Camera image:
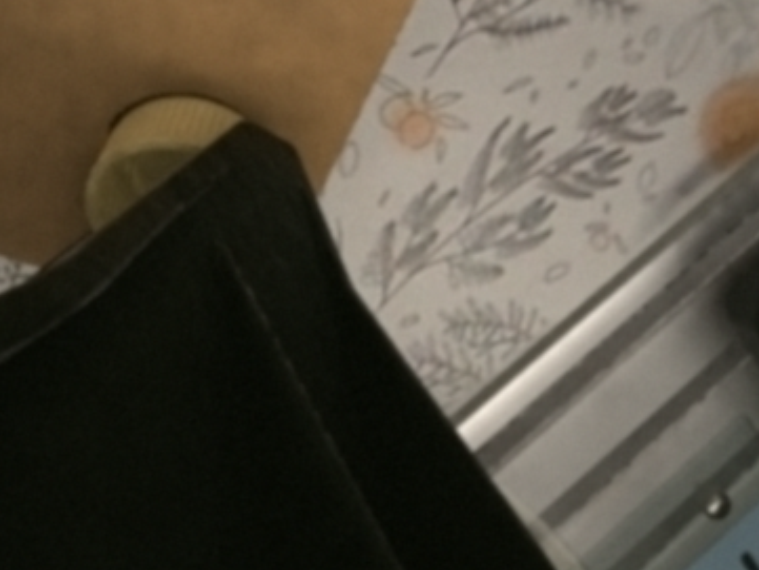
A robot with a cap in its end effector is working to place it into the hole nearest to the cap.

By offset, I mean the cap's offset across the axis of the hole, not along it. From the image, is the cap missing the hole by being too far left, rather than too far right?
No
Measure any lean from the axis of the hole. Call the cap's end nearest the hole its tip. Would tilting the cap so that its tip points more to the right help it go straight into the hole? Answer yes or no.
no
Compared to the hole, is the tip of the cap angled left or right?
Right.
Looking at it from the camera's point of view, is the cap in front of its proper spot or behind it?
front
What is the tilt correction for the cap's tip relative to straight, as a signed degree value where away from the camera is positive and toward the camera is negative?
+2°
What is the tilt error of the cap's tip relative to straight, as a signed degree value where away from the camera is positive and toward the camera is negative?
-2°
